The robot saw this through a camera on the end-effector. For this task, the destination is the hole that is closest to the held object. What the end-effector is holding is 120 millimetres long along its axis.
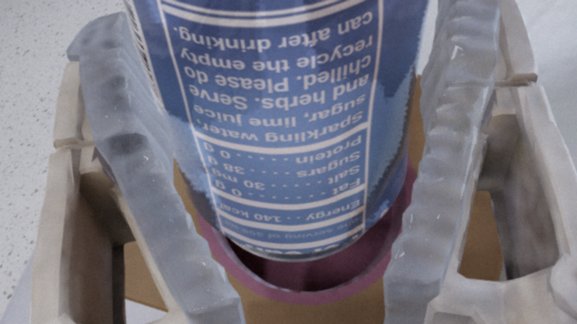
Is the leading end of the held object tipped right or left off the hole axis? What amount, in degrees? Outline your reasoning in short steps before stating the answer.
Leading end at [295, 184]
50 mm back along its center line: [285, 70]
If it were straight, that would be at [292, 154]
The difference has a component of 7.6 px left
At about 4.15 px/mm, that's 7.6 / 4.15 = 1.8 mm
Its back end leans asin(1.8 / 50) = 2° that way, so its leading end points right
Answer: 2° right
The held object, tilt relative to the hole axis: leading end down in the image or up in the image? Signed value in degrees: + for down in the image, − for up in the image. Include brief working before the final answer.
Leading end at [295, 184]
50 mm back along its center line: [285, 70]
If it were straight, that would be at [292, 154]
The difference has a component of 90.0 px up in the image
At about 4.03 px/mm, that's 90.0 / 4.03 = 22.3 mm
Its back end leans asin(22.3 / 50) = 26° that way, so its leading end points down in the image
Answer: 26
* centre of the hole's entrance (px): [305, 193]
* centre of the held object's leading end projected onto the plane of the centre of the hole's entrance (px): [296, 193]
